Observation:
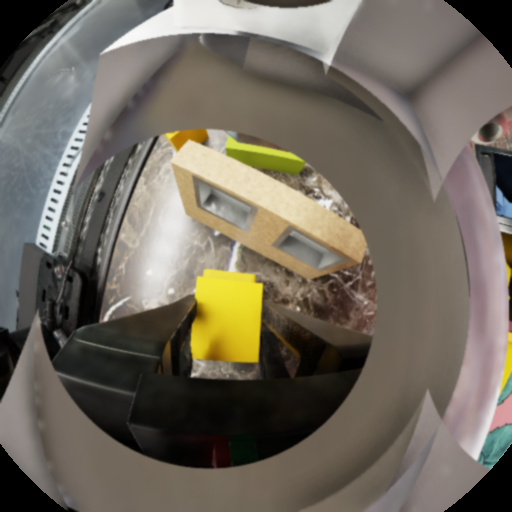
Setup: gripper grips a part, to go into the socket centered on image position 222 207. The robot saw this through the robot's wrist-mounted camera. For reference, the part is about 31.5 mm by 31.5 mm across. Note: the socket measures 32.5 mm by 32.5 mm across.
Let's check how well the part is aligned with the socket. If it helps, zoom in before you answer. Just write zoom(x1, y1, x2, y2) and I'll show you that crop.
zoom(120, 110, 410, 400)
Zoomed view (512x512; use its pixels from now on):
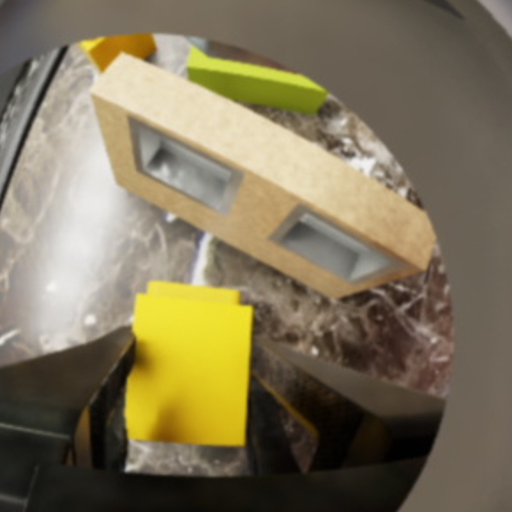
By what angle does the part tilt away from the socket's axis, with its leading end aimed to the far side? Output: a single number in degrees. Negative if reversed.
8
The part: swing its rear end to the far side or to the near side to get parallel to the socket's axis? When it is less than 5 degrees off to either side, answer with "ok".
Far side
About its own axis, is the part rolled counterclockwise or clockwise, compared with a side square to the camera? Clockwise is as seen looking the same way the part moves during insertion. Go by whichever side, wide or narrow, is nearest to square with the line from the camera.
Clockwise
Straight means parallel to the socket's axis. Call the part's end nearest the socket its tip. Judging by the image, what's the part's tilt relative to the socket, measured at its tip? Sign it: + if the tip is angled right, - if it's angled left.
-21°
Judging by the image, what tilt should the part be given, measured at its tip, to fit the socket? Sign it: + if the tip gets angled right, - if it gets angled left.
21°
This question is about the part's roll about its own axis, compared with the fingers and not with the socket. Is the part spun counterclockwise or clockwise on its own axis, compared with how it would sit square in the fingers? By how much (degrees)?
1 degree counterclockwise
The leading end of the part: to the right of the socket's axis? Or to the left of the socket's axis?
Right
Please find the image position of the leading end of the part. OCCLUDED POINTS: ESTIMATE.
(191, 294)
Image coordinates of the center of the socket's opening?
(181, 171)
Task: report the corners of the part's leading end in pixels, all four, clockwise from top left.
(148, 279), (242, 290), (225, 307), (148, 298)
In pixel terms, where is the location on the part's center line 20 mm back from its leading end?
(185, 359)
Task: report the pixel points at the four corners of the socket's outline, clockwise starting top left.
(138, 126), (231, 172), (218, 209), (143, 170)
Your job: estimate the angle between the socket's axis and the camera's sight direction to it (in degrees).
67
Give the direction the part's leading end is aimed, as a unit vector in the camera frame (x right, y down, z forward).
[0.06, -0.95, 0.32]
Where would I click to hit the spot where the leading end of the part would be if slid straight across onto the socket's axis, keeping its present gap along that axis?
(127, 261)
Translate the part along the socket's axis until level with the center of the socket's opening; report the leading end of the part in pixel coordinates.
(241, 200)
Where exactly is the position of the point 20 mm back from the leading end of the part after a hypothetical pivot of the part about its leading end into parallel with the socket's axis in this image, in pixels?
(160, 352)
